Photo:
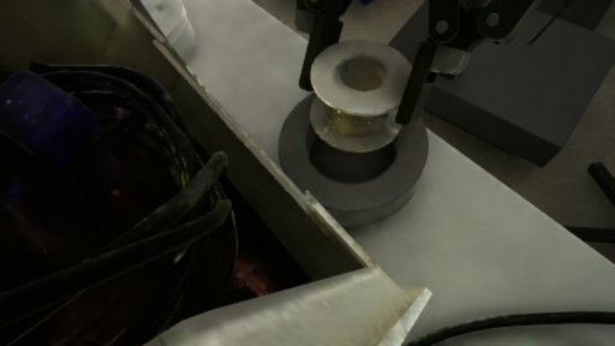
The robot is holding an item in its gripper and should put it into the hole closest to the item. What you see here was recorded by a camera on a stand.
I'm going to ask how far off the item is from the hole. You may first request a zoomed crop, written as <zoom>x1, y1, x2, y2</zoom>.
<zoom>240, 30, 420, 210</zoom>
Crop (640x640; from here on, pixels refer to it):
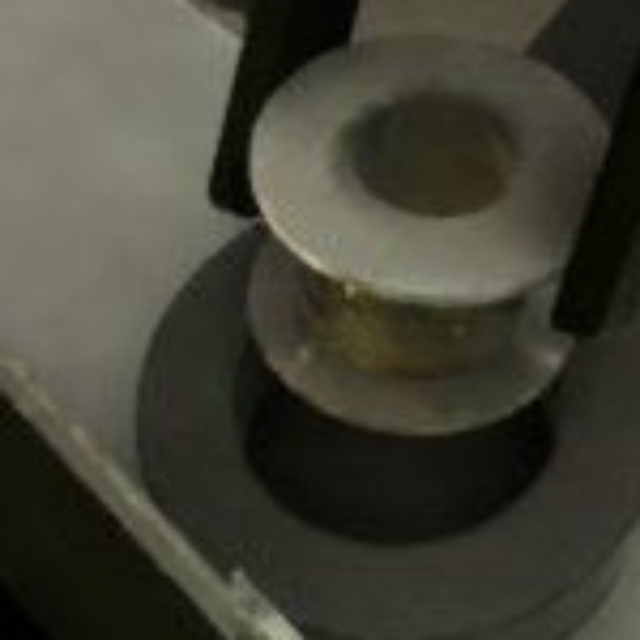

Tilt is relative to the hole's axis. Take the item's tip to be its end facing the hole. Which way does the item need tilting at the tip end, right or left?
Right

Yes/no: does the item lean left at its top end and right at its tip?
no

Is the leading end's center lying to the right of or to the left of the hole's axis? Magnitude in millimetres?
Right, 2.8 mm

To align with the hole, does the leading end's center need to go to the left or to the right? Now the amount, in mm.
Left, 2.8 mm

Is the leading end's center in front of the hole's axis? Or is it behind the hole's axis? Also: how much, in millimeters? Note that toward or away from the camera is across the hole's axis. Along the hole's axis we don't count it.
Behind, 13.7 mm

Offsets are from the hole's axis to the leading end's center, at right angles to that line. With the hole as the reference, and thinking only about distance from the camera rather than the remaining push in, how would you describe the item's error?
Further from the camera than the target

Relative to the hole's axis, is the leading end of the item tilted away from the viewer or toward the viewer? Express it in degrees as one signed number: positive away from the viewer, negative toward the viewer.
-6

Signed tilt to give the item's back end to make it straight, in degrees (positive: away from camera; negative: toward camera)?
-6°
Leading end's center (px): x=410, y=303
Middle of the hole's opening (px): x=395, y=394
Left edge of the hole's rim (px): x=230, y=399
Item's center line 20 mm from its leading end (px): x=425, y=212
